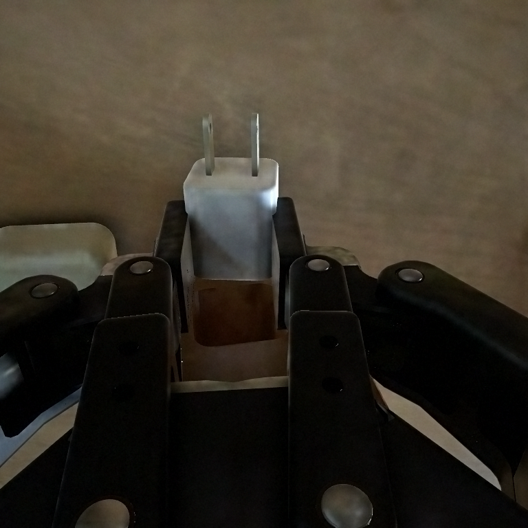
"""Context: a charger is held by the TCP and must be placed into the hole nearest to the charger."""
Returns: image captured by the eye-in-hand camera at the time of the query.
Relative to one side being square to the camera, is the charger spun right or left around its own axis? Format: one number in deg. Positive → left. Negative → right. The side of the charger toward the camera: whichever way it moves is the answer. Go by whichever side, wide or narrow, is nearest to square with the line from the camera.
7
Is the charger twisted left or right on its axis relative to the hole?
left
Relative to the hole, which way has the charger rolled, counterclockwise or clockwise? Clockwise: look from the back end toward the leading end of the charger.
clockwise
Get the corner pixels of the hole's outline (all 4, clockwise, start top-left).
(189, 290), (273, 281), (293, 337), (194, 349)
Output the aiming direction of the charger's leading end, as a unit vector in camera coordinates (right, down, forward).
[0.01, 0.86, 0.52]
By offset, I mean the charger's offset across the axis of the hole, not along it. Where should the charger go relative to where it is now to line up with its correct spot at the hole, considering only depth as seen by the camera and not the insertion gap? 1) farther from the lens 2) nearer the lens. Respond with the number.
2
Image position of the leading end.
(236, 259)
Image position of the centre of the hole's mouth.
(237, 312)
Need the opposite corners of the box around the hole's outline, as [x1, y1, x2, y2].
[189, 281, 293, 349]
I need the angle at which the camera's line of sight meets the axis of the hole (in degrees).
52
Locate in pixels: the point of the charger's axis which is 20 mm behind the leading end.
(234, 199)
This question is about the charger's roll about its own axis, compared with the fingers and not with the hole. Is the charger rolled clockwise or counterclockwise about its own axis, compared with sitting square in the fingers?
clockwise
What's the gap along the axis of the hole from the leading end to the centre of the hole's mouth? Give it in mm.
18.6 mm
